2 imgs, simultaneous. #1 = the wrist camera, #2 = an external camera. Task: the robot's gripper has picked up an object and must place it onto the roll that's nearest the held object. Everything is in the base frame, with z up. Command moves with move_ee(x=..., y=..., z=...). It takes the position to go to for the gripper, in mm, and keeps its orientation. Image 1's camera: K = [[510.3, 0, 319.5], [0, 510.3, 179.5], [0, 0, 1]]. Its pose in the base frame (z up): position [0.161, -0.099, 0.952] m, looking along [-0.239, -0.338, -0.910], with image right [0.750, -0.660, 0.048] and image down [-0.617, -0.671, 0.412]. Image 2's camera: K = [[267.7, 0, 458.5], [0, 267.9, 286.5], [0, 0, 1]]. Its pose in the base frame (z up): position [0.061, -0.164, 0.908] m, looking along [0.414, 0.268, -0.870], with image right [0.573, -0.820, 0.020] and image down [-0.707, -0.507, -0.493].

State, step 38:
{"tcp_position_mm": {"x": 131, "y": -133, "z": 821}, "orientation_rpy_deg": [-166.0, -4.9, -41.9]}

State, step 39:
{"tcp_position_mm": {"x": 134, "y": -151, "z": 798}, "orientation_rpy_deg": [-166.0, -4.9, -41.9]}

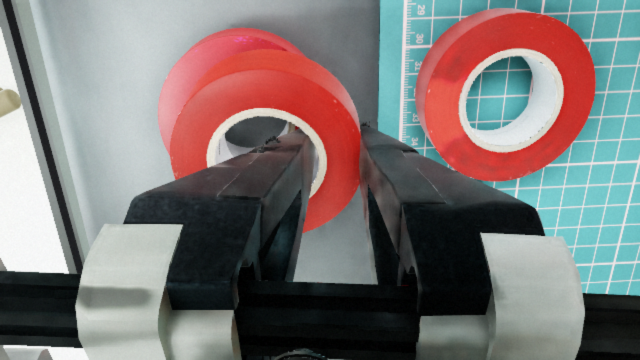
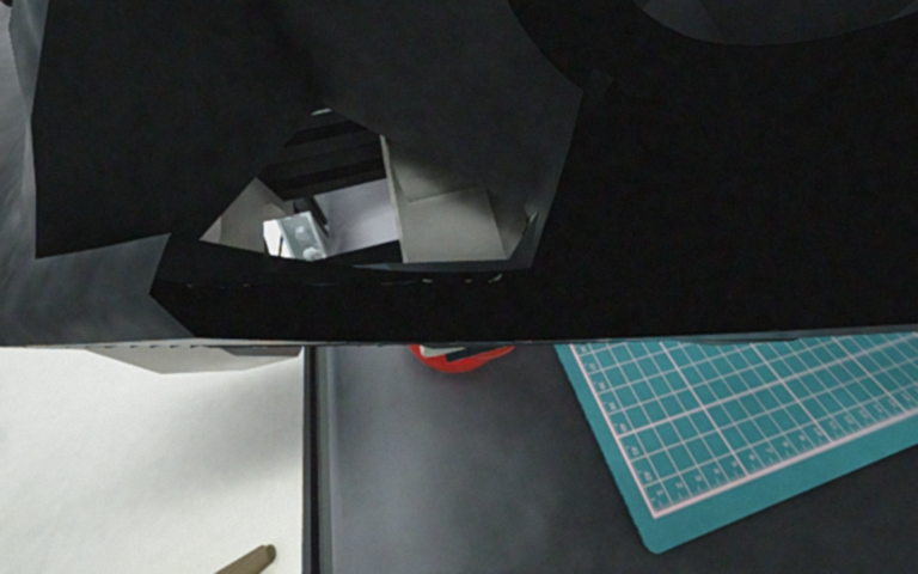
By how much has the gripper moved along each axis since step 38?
{"x": 3, "y": -18, "z": -23}
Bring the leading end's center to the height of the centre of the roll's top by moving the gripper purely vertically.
move_ee(x=134, y=-151, z=790)
